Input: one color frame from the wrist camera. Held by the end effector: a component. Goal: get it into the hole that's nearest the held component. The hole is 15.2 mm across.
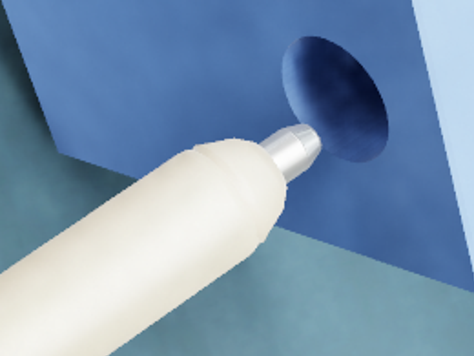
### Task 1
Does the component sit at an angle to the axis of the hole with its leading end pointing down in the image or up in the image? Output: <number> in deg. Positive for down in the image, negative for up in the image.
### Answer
-1
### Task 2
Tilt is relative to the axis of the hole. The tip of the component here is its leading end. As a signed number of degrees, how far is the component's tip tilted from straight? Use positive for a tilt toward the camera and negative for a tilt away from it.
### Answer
+12°
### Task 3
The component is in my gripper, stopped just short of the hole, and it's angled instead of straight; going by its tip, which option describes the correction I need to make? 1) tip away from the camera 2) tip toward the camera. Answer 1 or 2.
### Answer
1
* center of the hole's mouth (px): (333, 100)
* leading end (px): (313, 135)
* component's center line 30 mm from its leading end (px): (81, 295)
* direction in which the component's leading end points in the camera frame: [0.82, -0.54, 0.19]
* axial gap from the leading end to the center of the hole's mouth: 4.7 mm
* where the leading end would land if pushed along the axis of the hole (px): (344, 114)
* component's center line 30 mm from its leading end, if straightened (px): (94, 283)
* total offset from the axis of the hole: 1.9 mm
